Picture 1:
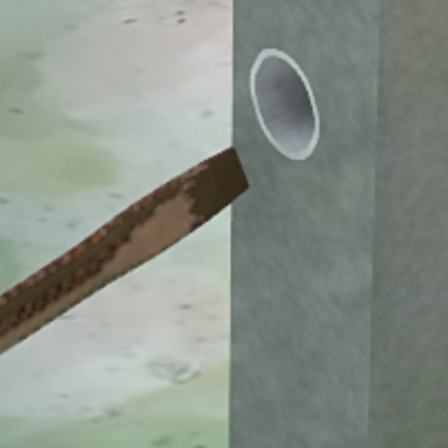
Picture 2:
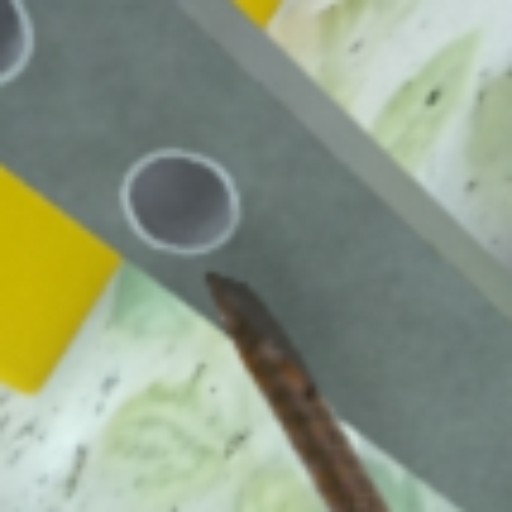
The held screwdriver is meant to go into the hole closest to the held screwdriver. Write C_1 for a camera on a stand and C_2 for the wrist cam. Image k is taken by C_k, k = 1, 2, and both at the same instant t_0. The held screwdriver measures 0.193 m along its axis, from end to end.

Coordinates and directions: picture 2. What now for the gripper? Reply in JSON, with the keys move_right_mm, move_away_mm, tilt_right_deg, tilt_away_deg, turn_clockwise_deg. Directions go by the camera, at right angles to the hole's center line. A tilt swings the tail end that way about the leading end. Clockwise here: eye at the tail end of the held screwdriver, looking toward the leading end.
{"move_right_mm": -1.3, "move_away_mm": -8.2, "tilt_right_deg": -5, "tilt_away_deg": -11, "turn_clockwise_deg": 0}
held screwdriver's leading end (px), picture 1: (240, 166)
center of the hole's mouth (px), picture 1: (284, 104)
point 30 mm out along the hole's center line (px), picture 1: (53, 204)
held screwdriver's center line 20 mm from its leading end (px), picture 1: (91, 265)
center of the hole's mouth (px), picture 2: (182, 203)
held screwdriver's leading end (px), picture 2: (226, 280)
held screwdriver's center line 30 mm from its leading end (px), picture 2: (331, 461)
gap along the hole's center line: 3.6 mm
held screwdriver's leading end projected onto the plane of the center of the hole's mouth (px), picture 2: (220, 265)
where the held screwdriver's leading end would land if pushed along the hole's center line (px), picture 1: (267, 155)

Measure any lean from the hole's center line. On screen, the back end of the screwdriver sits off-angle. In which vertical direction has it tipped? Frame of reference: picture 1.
Down

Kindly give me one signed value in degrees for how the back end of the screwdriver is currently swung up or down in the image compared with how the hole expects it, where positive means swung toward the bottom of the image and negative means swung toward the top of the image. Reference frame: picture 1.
+8.9°

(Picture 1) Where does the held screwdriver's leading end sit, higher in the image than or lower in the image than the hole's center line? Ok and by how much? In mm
lower, 4.2 mm

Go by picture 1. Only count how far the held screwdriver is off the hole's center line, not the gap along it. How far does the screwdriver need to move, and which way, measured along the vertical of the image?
4.2 mm toward the top

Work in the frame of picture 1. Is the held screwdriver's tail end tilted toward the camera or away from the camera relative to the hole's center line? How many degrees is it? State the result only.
away, 8.4 deg

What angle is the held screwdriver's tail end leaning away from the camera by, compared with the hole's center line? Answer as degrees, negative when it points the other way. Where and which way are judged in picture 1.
8.4
